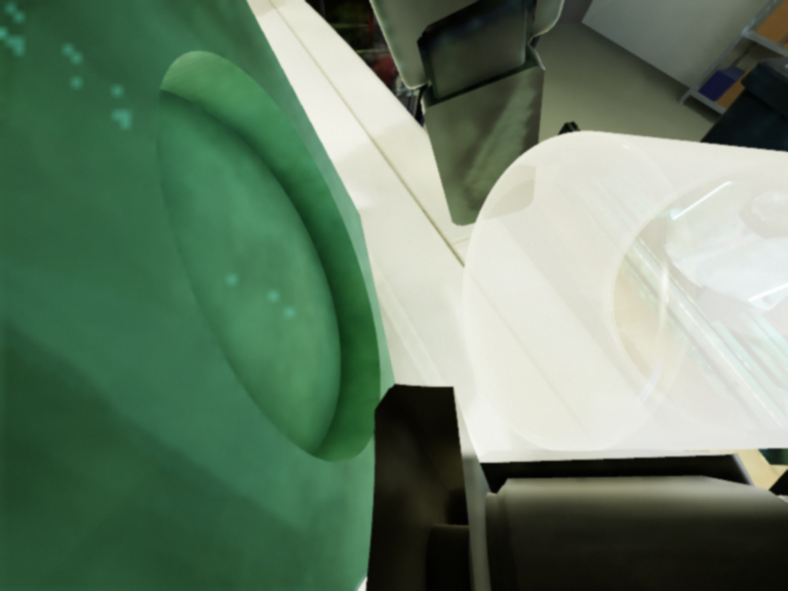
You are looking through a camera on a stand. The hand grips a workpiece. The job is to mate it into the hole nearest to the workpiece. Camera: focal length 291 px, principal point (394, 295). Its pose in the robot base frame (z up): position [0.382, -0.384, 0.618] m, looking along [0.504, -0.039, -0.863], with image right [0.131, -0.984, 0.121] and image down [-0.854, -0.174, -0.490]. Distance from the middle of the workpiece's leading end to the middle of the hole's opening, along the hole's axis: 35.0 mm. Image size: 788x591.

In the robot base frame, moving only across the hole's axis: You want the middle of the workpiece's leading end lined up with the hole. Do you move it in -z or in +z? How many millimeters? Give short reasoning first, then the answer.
Move down in the image ≈ -16.2 mm, along [-0.77, -0.45, -0.45]
Move away from the camera ≈ -10.0 mm, along [0.56, -0.14, -0.82]
z: -16.2 × -0.45 + -10.0 × -0.82 = 15.5 mm
=> +z, 15.5 mm
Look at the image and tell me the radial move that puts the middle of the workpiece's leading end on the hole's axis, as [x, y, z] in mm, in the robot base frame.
[6.8, 8.7, 15.4]
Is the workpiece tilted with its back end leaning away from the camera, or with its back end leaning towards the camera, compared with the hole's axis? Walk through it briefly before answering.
If it were straight, the workpiece would be seen about 104° from end-on
It's seen about 121° from end-on
Its back end leans 121 - 104 = 17° away from the camera, so its leading end points towards the camera
=> away
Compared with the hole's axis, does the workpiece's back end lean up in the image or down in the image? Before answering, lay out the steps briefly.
Leading end at (511, 292)
50 mm back along its center line: (701, 299)
If it were straight, that would be at (767, 218)
The difference has a component of 73.4 px down in the image
At about 4.54 px/mm, that's 73.4 / 4.54 = 16.2 mm
Its back end leans asin(16.2 / 50) = 19° that way, so its leading end points up in the image
=> down
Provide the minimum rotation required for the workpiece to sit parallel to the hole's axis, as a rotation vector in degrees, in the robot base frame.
[-22, -4, 9]
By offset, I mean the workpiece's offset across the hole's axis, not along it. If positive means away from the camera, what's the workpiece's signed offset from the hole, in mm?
+10.0 mm
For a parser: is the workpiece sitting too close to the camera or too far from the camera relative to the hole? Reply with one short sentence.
It is too far from the camera.
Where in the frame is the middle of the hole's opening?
(323, 266)
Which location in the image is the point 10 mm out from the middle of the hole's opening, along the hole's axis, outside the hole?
(371, 251)
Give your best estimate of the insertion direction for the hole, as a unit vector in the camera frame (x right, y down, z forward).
[-0.95, 0.29, 0.12]
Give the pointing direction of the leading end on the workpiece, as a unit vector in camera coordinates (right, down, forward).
[-0.99, -0.03, -0.15]
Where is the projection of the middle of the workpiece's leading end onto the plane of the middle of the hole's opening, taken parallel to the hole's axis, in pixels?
(359, 335)
